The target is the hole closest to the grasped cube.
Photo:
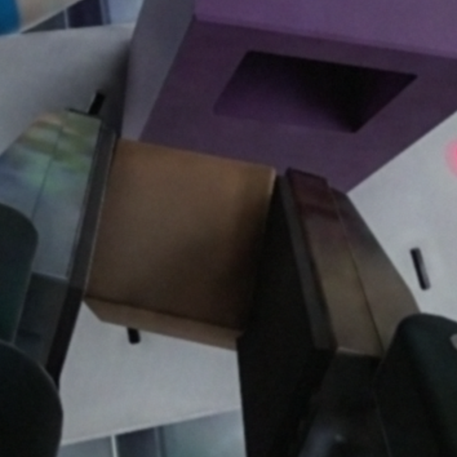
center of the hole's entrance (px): x=306, y=95
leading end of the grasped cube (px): x=198, y=176
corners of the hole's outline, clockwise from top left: x=248, y=49, x=419, y=75, x=354, y=133, x=208, y=113
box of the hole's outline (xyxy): [208, 49, 419, 133]
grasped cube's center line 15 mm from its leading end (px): x=172, y=289
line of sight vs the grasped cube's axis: 73°
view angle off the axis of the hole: 67°
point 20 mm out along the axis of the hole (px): x=304, y=250
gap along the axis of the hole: 9.8 mm
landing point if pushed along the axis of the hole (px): x=202, y=106

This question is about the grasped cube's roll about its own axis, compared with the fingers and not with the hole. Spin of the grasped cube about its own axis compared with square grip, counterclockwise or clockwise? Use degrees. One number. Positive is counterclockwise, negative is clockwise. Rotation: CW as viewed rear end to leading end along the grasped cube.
14

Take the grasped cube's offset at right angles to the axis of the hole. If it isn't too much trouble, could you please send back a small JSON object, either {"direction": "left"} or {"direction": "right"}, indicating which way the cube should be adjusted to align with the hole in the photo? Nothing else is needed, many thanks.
{"direction": "right"}

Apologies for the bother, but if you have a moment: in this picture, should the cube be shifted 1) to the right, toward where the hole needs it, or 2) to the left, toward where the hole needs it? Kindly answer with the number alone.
1

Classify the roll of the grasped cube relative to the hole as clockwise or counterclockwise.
counterclockwise

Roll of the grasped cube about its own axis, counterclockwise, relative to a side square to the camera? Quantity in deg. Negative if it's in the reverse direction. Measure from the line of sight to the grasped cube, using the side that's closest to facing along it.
6

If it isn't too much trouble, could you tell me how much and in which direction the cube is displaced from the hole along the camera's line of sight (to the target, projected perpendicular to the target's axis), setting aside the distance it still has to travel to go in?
4.9 mm away from the camera

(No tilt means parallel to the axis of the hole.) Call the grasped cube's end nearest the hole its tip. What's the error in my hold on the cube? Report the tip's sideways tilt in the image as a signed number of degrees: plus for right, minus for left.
9°

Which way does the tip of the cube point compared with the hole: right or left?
Right
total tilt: 9°
